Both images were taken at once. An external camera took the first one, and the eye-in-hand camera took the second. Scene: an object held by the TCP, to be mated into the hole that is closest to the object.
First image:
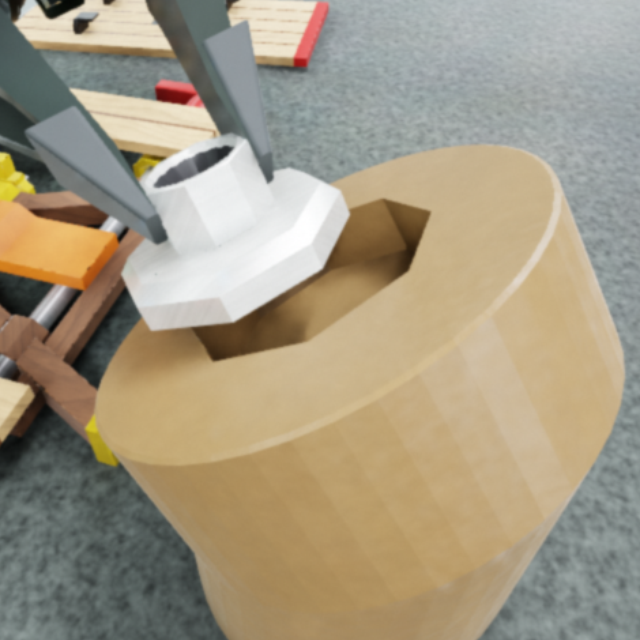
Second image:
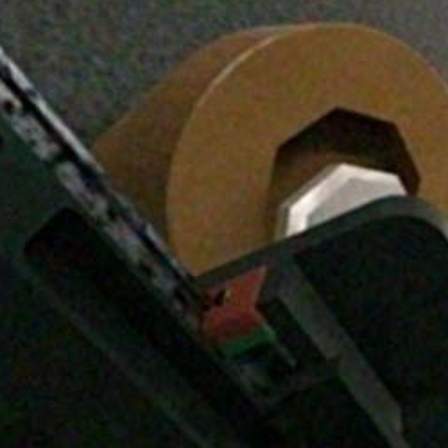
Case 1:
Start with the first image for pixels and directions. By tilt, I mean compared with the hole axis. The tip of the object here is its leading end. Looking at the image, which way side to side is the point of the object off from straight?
Left

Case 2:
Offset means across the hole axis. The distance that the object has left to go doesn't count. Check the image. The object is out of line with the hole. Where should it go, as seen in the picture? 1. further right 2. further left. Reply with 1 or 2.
1

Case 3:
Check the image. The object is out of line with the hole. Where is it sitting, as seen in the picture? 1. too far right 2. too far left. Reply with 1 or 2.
2

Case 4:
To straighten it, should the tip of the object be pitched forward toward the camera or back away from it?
The tip should be pitched forward toward the camera.

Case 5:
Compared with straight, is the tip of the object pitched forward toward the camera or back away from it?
The tip is pitched back away from the camera.

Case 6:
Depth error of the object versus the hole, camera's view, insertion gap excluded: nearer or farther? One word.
farther

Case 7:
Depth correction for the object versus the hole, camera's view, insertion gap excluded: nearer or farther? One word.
nearer

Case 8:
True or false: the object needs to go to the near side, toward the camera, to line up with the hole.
True
